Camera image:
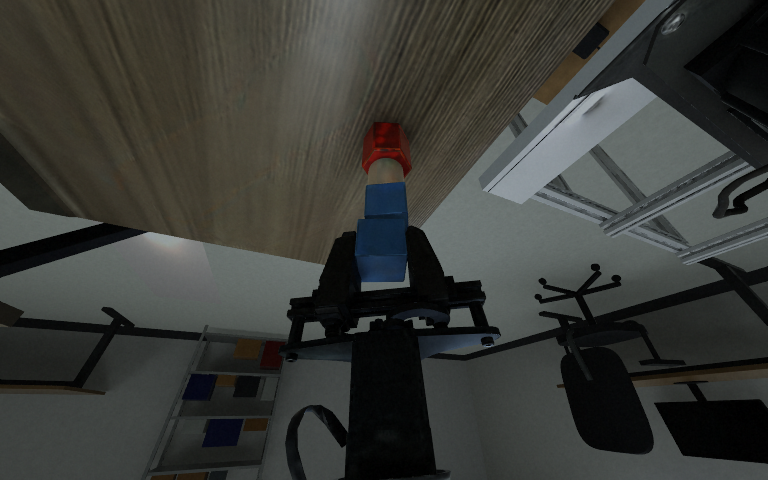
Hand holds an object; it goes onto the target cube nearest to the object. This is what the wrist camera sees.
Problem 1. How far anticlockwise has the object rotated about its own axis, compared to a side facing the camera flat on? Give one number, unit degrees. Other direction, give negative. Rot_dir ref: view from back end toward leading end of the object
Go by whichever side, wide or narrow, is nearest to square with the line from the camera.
0

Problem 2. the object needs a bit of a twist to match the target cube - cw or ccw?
ccw

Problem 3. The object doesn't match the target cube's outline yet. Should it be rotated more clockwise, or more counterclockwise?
It should be rotated more counterclockwise.

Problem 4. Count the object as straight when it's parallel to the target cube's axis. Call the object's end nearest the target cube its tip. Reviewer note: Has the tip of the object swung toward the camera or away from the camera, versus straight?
The tip has swung 4° away from the camera.

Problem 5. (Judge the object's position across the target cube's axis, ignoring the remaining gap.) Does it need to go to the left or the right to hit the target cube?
right

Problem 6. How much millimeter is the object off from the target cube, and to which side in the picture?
4.5 mm to the left

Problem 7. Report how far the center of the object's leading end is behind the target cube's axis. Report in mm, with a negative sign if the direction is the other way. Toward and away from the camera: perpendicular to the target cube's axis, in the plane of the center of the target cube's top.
1.4

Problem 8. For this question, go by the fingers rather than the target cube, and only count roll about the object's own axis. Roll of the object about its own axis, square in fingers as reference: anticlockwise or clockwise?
clockwise
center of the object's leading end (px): (381, 233)
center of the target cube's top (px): (387, 228)
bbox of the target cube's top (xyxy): [363, 212, 409, 242]
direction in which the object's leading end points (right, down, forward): [-0.01, -0.77, 0.64]
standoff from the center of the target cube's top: 3.7 mm
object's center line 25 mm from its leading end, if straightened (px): (381, 266)
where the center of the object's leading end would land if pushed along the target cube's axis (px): (381, 229)
